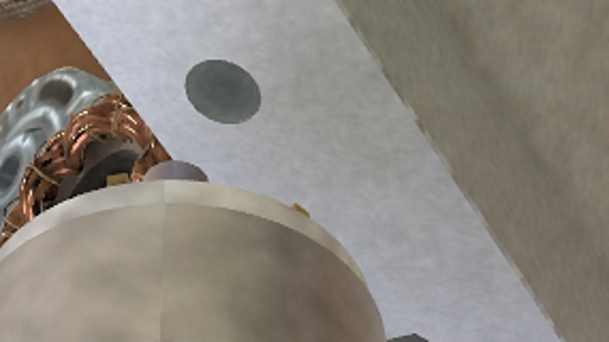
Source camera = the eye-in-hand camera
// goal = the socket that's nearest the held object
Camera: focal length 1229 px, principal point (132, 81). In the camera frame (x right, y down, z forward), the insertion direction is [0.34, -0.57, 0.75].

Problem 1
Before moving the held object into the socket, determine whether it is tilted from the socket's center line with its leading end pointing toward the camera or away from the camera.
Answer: away
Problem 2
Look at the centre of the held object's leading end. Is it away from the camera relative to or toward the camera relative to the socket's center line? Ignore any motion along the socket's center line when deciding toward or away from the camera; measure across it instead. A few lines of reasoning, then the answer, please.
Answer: Leading end at (175, 186), socket at (222, 92)
Gap along the axis ≈ 26.9 mm
Pushed straight in, it lands at (227, 80)
Its miss has a component of 13.0 px toward the camera
Scale that way ≈ 4.74 px/mm
Offset = 13.0 / 4.74 = 2.7 mm
Answer: toward
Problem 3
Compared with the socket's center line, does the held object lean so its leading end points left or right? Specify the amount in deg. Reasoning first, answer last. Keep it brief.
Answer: Leading end at (175, 186)
20 mm back along its center line: (174, 287)
If it were straight, that would be at (128, 282)
The difference has a component of 43.5 px right
At about 7.58 px/mm, that's 43.5 / 7.58 = 5.7 mm
Its tail end leans asin(5.7 / 20) = 17° that way, so its leading end points left
Answer: left, 17°
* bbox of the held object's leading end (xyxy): [141, 160, 210, 211]
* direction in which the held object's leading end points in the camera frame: [0.04, -0.60, 0.80]
